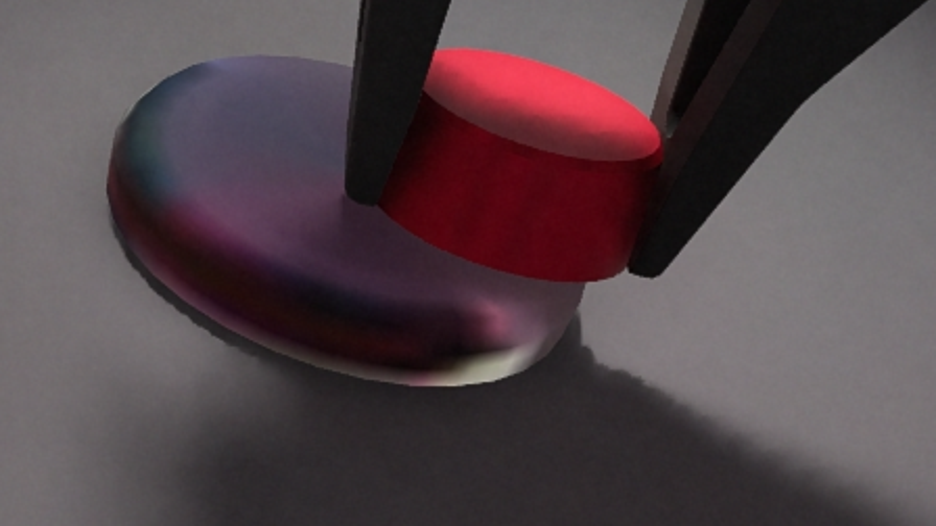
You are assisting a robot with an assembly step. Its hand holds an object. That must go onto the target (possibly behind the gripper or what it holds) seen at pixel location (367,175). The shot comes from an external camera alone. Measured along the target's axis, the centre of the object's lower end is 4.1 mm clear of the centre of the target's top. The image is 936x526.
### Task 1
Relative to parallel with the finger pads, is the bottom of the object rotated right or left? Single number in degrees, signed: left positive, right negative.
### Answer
0
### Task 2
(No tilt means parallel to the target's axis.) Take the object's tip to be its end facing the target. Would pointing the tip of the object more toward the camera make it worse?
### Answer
Yes
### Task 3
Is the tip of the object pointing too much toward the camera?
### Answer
Yes
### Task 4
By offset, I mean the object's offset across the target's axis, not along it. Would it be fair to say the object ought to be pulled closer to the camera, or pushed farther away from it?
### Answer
pushed
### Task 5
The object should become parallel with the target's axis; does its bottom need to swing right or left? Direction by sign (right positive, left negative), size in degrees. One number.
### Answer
-3
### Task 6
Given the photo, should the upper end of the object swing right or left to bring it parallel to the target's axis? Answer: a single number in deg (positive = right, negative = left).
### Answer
+3
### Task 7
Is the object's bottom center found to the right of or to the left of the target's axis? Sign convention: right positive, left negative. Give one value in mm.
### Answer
+15.3
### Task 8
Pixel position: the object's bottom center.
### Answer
[499, 218]
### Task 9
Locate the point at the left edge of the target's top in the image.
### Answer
[151, 95]
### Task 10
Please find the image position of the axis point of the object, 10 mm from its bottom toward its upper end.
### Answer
[525, 136]
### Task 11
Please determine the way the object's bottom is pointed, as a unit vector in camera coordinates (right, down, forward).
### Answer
[-0.29, 0.90, 0.32]
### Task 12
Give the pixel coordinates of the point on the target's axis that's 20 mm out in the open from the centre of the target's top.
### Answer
[421, 25]
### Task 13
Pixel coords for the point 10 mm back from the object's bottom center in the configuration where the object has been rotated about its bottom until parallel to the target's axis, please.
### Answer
[528, 143]
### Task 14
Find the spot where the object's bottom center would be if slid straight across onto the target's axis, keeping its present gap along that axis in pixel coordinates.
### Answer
[378, 145]
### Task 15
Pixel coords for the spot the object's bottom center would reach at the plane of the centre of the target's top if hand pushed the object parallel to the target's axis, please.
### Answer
[487, 249]
